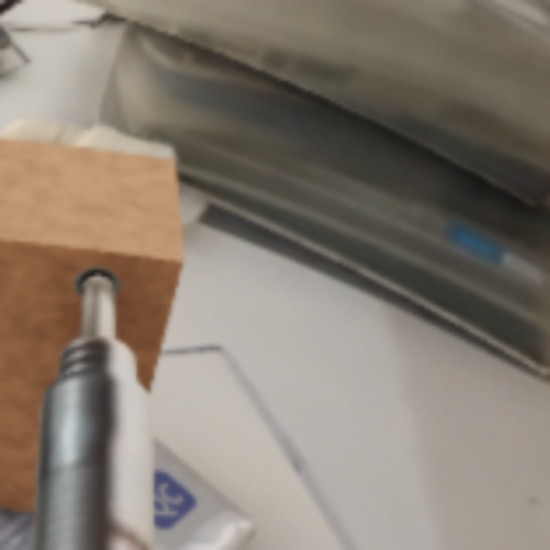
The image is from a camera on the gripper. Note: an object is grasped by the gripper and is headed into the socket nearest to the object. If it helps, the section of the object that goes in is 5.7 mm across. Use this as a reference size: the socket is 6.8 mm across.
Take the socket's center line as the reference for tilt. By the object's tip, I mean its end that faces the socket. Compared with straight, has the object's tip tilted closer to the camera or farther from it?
Closer to the camera.
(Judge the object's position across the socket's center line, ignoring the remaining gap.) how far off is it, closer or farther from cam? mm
closer, 3 mm
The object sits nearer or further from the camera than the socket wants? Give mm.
Nearer, 3 mm.
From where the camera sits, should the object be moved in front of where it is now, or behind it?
behind
